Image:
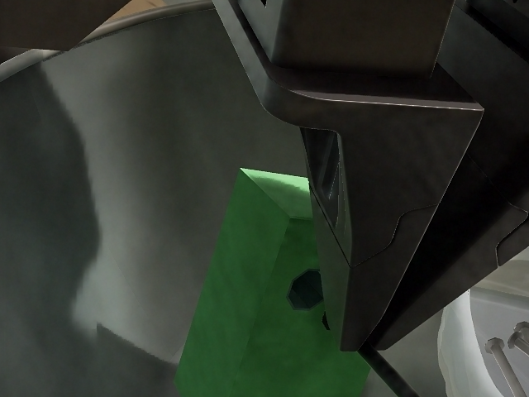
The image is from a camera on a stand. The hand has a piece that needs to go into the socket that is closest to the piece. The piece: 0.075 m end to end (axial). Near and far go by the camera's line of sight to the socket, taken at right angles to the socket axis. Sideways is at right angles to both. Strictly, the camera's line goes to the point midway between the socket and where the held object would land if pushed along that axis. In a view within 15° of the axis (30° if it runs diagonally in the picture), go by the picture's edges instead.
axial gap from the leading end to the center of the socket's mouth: 12.2 mm
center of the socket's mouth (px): (309, 289)
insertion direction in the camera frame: [-0.42, -0.41, 0.81]
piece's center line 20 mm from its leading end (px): (367, 352)
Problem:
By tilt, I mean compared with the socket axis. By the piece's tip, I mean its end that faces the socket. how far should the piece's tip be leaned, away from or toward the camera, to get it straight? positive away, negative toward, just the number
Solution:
-16°
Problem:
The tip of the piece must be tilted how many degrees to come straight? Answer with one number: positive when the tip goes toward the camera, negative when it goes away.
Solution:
+16°
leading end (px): (334, 316)
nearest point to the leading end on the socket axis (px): (333, 316)
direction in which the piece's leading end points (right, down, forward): [-0.26, -0.22, 0.94]
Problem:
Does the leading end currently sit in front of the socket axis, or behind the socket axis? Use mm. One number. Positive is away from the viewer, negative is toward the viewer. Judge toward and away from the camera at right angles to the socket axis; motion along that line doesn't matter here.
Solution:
0.2
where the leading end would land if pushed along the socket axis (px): (309, 289)
